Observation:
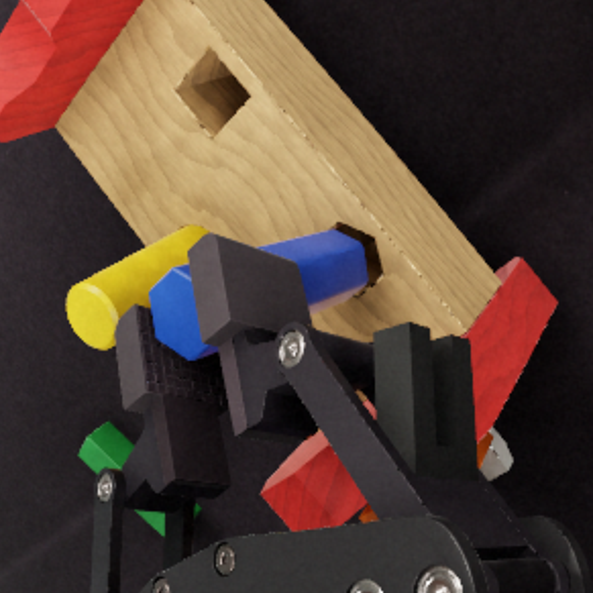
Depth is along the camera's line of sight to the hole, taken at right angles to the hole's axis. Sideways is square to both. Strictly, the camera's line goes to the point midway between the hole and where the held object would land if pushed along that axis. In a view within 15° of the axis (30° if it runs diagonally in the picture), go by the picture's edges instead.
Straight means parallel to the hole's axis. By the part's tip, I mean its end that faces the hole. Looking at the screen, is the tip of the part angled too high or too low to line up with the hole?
Too low

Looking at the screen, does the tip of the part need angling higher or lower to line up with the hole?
Higher

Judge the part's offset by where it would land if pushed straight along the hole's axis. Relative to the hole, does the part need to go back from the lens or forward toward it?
Forward toward the lens, 1.5 mm.
